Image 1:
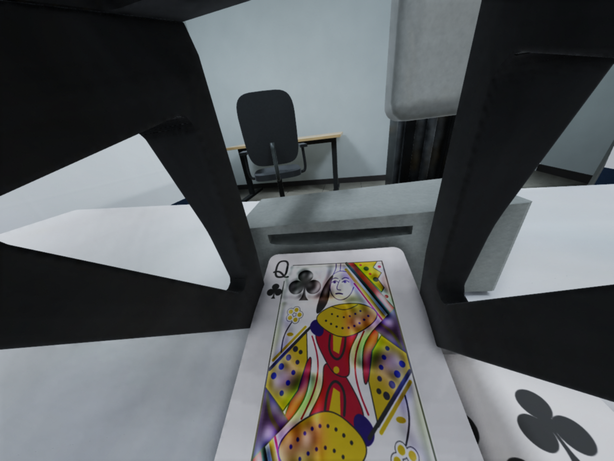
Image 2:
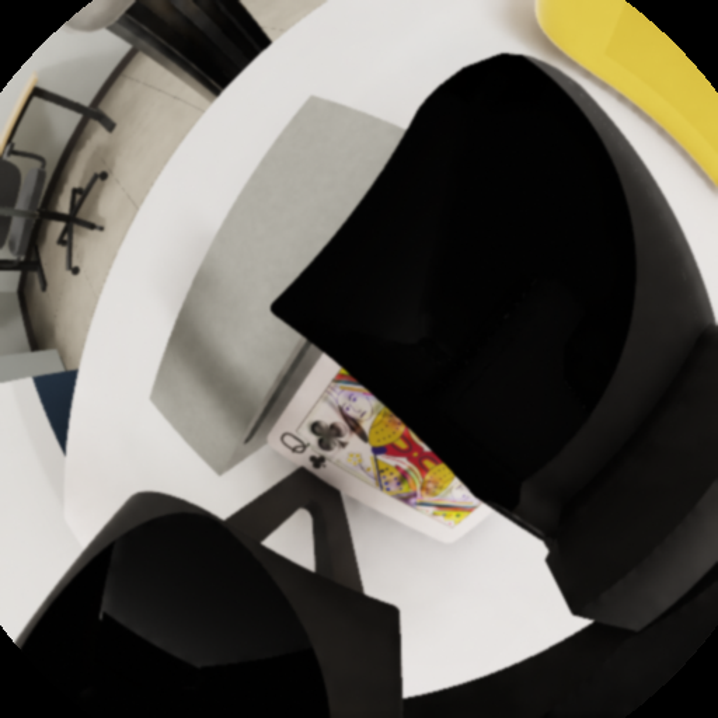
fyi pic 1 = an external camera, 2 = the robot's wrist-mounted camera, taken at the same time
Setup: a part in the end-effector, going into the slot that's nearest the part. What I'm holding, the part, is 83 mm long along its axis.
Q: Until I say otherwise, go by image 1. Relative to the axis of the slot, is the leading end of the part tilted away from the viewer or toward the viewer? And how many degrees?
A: 13.8° toward
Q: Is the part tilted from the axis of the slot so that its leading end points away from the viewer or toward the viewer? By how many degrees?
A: 13.8° toward
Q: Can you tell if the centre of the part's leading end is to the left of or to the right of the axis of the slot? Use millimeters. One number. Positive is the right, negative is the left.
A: -2.4
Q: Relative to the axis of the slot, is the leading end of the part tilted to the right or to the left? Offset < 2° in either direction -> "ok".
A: ok
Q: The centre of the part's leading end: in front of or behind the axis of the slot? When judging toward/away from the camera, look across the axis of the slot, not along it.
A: Behind
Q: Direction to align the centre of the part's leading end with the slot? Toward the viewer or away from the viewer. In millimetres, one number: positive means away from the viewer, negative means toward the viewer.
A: -4.8
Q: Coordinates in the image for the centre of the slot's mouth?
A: (336, 236)
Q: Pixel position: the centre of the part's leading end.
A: (332, 251)
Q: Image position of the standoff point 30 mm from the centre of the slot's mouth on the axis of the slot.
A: (341, 289)
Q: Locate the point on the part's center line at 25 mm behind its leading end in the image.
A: (334, 308)
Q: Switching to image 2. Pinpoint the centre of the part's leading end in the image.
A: (304, 380)
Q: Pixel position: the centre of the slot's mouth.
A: (292, 369)
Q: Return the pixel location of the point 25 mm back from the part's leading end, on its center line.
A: (373, 426)
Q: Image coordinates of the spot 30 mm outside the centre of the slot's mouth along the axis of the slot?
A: (377, 437)
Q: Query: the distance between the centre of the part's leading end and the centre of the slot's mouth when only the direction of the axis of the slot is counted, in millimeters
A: 3.5
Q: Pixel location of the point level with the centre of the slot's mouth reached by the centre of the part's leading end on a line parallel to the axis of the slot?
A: (295, 373)
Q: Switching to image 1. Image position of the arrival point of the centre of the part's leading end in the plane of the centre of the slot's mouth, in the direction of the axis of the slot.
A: (332, 246)
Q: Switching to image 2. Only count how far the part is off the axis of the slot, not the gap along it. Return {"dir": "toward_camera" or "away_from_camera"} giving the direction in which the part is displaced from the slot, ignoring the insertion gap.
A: {"dir": "away_from_camera"}
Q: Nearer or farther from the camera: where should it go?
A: nearer
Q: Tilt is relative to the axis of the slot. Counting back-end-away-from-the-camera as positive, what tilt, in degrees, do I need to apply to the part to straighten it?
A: -13.0 degrees
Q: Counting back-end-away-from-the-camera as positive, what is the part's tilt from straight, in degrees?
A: 13.0 degrees
